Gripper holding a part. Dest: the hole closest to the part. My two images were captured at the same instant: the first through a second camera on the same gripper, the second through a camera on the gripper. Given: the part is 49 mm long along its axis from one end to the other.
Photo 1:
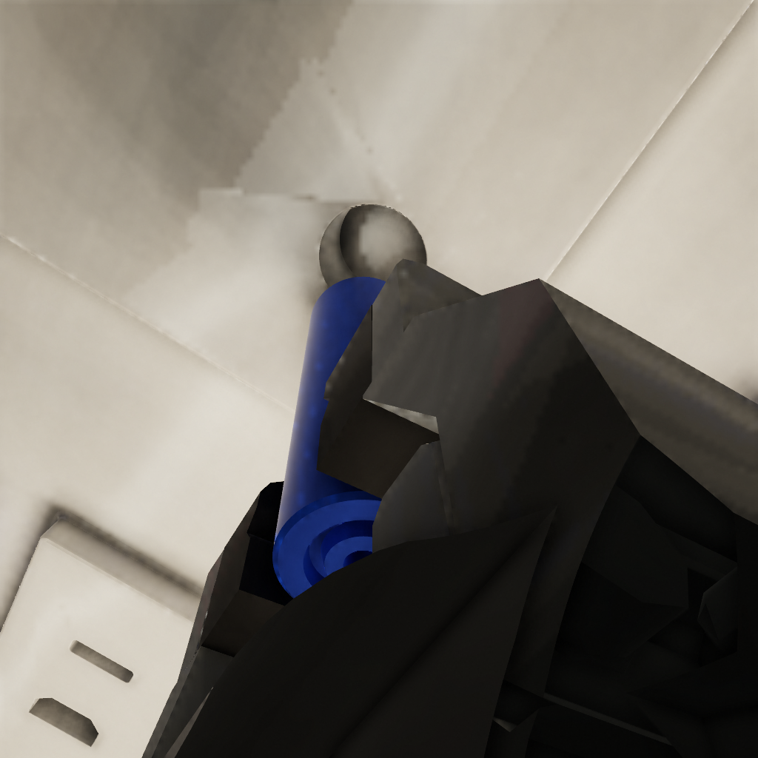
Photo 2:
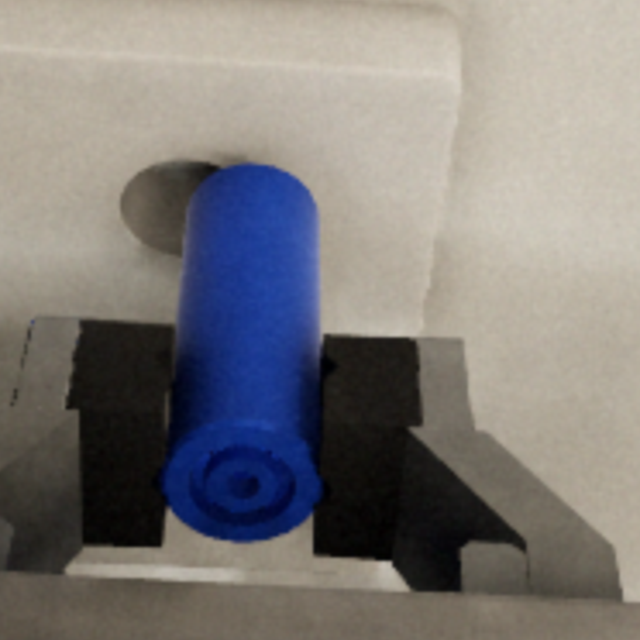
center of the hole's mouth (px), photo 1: x=372, y=260
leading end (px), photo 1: x=362, y=324
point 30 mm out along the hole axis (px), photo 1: x=322, y=321
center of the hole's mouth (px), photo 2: x=188, y=210
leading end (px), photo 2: x=252, y=219
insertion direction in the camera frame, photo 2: [0.00, -0.78, 0.63]
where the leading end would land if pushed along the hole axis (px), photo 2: x=254, y=191
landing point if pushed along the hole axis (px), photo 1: x=368, y=315

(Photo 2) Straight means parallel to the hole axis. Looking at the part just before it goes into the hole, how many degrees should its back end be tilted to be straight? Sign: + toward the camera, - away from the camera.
-13°

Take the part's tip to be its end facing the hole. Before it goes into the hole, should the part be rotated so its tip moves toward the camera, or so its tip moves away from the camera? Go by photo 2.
It should be rotated so its tip moves toward the camera.

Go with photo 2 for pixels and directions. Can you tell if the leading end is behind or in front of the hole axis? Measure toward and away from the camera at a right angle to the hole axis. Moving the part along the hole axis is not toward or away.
in front

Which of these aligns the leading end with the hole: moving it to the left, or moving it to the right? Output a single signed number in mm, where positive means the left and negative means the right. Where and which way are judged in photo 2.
7.9

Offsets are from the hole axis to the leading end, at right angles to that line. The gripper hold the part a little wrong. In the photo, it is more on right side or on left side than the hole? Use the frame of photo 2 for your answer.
Right side

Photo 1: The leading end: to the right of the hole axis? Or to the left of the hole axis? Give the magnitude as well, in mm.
left, 0.6 mm

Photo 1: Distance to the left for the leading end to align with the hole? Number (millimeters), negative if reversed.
-0.6
